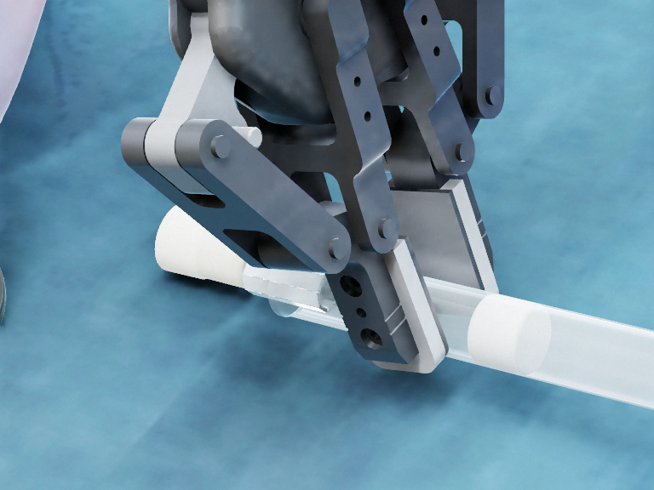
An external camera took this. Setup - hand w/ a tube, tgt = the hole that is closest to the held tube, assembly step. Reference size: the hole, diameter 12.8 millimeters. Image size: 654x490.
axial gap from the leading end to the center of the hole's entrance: 5 mm
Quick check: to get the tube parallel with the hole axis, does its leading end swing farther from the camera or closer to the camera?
closer
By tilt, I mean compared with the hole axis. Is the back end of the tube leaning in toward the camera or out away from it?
toward
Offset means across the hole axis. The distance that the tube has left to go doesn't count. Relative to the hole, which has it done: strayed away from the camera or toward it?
toward
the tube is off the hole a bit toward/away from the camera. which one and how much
toward, 6 mm
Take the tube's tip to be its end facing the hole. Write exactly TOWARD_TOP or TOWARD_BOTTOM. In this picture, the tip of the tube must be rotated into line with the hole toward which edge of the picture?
TOWARD_TOP
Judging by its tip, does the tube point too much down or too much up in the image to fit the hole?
down
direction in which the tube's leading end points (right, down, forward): [-0.81, -0.19, 0.55]
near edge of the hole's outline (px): [244, 259]
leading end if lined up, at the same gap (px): [269, 268]
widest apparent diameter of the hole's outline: 47 px
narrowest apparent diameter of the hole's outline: 22 px
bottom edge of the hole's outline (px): [247, 286]
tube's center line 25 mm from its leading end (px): [332, 291]
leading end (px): [256, 272]
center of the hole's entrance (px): [255, 263]
